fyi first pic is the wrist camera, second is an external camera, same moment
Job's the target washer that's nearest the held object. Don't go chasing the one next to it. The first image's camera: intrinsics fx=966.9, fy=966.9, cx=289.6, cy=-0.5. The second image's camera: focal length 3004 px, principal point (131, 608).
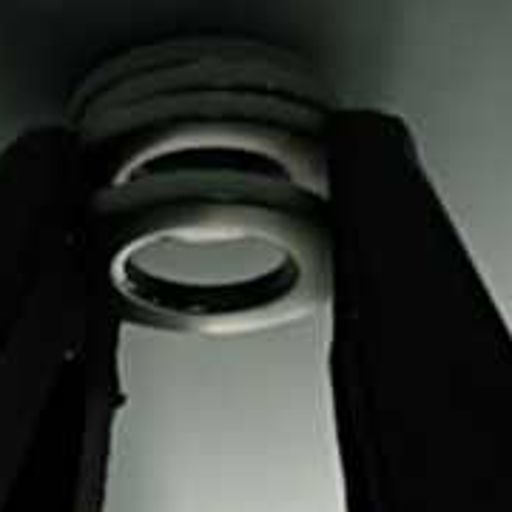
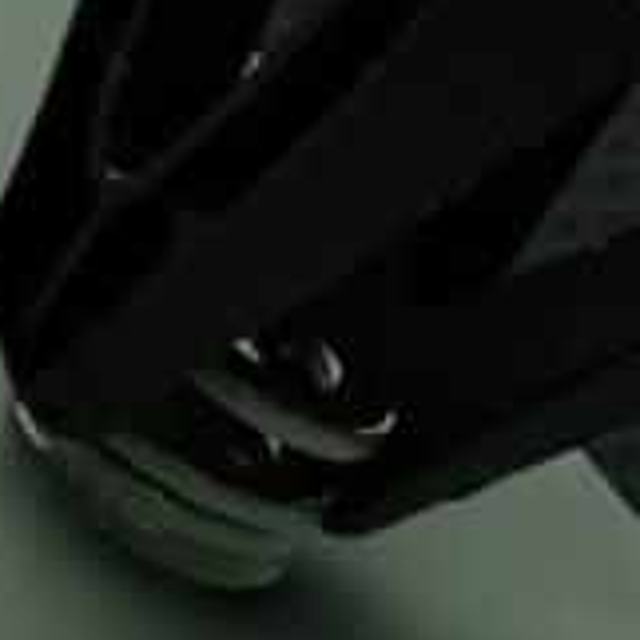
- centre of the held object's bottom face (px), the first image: (208, 247)
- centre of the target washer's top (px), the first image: (207, 187)
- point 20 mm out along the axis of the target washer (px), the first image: (213, 503)
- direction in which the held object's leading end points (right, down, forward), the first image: [-0.03, -0.74, 0.67]
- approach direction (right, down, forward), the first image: [-0.07, -0.80, 0.60]
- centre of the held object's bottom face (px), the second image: (243, 347)
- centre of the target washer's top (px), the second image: (199, 404)
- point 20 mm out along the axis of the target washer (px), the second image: (381, 124)
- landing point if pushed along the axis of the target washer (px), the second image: (202, 410)
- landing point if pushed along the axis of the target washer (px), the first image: (206, 183)
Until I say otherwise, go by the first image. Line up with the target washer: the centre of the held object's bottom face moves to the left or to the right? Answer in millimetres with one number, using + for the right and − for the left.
0.0
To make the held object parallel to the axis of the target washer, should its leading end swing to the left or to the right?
left
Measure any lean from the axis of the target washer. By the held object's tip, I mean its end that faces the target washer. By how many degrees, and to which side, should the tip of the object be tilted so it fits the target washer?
2.4° to the left
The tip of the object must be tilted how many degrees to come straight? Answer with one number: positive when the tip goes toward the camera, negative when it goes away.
+4.9°
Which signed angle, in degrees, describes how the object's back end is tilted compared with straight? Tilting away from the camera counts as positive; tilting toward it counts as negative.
-4.9°
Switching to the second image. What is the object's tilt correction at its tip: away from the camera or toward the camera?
The tip needs 2.9° toward the camera.
